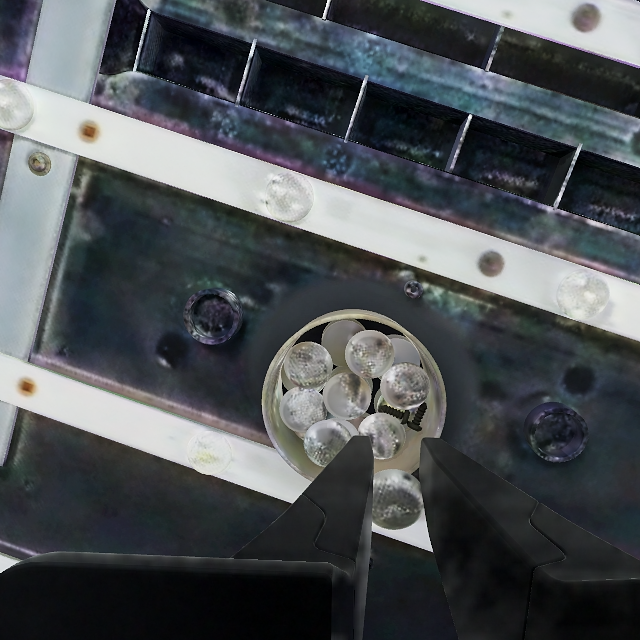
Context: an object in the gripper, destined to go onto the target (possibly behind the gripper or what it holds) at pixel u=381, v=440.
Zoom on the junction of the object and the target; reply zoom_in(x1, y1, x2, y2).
zoom_in(310, 380, 500, 570)
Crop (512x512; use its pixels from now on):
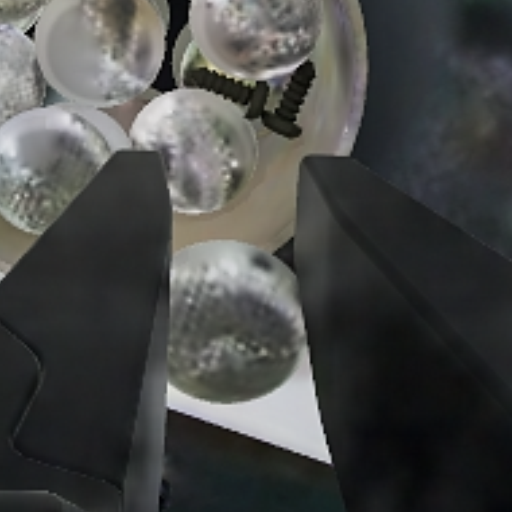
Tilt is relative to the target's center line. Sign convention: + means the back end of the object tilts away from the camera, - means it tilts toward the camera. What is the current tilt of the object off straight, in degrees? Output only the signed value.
+5
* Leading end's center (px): (223, 316)
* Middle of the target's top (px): (193, 162)
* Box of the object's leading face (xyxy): [136, 237, 310, 392]
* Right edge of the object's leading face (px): (311, 306)
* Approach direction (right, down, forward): [0.07, -0.14, 0.99]
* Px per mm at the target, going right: 8.5
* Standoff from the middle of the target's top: 34.6 mm
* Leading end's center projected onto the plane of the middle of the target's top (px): (197, 163)
